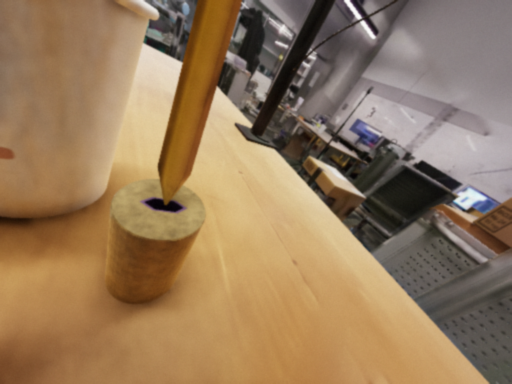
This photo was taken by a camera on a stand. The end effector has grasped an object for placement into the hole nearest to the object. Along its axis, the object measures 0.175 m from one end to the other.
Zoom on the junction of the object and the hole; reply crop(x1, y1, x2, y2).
crop(70, 90, 220, 240)
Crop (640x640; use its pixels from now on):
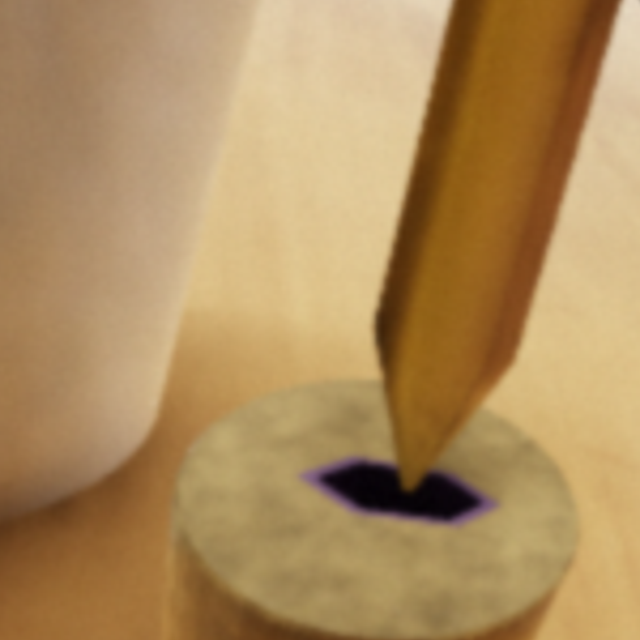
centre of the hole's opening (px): [404, 491]
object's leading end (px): [407, 490]
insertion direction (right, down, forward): [-0.46, 0.73, 0.50]
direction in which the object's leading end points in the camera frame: [-0.36, 0.90, 0.24]
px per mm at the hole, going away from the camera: 7.3
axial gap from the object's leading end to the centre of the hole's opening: 0.0005 m
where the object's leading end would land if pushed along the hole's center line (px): [406, 493]
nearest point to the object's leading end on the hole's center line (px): [405, 488]
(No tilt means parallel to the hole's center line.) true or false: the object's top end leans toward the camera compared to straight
false
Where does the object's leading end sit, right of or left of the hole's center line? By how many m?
0.0002 m right
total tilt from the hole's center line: 19 deg
